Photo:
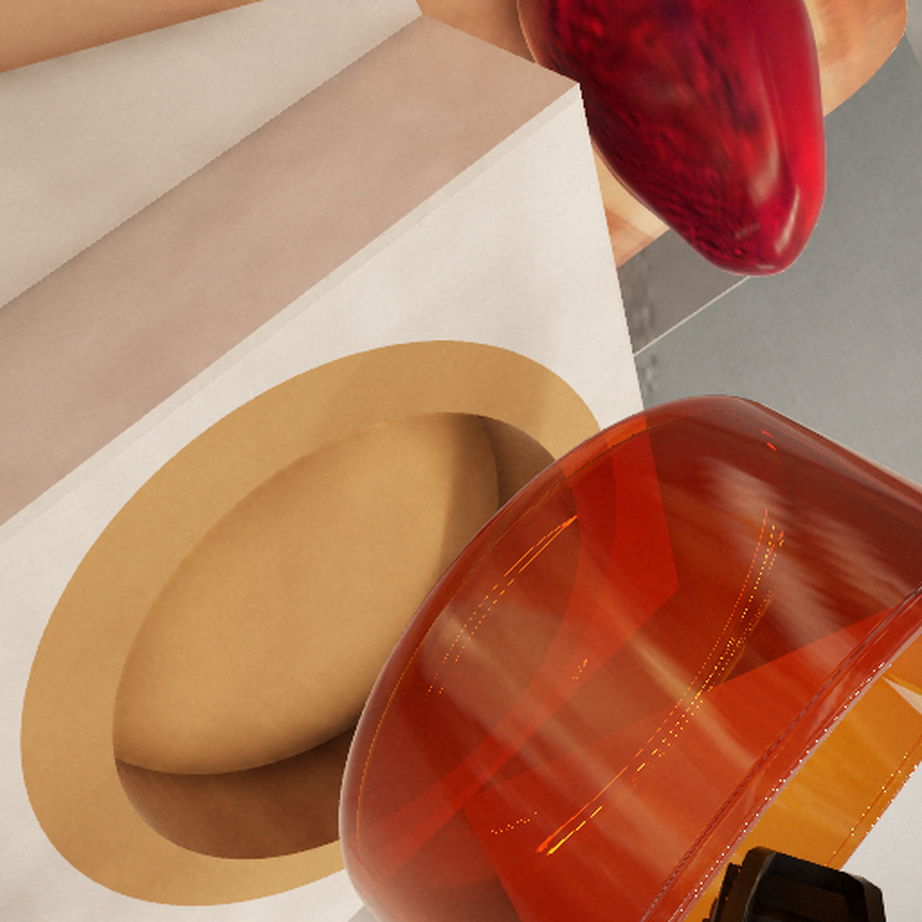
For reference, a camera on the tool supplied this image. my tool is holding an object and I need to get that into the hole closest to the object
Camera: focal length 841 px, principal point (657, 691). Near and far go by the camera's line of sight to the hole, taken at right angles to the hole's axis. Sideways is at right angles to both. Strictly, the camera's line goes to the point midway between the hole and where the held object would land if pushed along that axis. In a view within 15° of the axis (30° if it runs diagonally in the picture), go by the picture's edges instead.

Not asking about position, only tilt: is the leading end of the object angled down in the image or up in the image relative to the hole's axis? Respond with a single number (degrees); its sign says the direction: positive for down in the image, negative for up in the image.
0.4
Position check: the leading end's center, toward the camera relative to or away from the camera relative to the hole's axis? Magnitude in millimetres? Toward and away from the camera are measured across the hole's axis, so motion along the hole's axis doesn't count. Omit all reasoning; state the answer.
11.8 mm toward
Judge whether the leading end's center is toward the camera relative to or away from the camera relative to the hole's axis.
toward
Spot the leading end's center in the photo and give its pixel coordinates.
(587, 668)
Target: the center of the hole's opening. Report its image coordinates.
(392, 657)
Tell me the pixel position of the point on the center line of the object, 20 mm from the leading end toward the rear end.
(701, 759)
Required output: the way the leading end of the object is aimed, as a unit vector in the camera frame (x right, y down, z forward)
[-0.73, -0.57, 0.37]
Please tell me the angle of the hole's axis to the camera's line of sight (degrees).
53.4
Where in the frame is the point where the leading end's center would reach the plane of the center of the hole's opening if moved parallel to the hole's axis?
(431, 541)
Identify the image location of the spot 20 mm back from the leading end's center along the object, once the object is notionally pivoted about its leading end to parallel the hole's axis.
(700, 759)
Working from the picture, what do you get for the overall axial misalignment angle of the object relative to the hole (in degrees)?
0.6
